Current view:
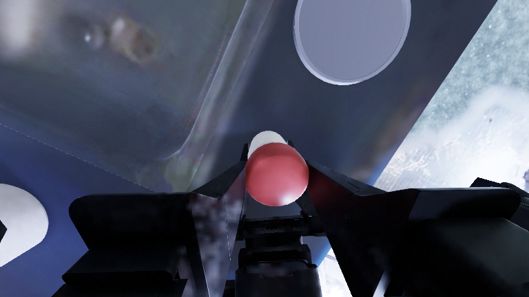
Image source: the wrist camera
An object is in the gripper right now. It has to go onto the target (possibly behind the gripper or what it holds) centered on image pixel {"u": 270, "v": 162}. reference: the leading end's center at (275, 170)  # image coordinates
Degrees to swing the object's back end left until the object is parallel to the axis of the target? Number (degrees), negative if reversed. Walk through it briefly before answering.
Leading end at (275, 170)
10 mm back along its center line: (276, 177)
If it were straight, that would be at (276, 175)
The difference has a component of 0.2 px right
At about 1.54 px/mm, that's 0.2 / 1.54 = 0.1 mm
Its back end leans asin(0.1 / 10) = 1° that way, so its leading end points left
=> 1

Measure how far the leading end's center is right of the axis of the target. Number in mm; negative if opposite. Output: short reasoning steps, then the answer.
Leading end at (275, 170), target at (270, 162)
Gap along the axis ≈ 16.8 mm
Pushed straight on, it lands at (273, 163)
Its miss has a component of 2.7 px right
Scale that way ≈ 1.22 px/mm
Offset = 2.7 / 1.22 = 2.2 mm
=> 2.2

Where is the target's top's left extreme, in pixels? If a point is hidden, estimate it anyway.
(249, 166)

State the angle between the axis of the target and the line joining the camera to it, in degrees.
17
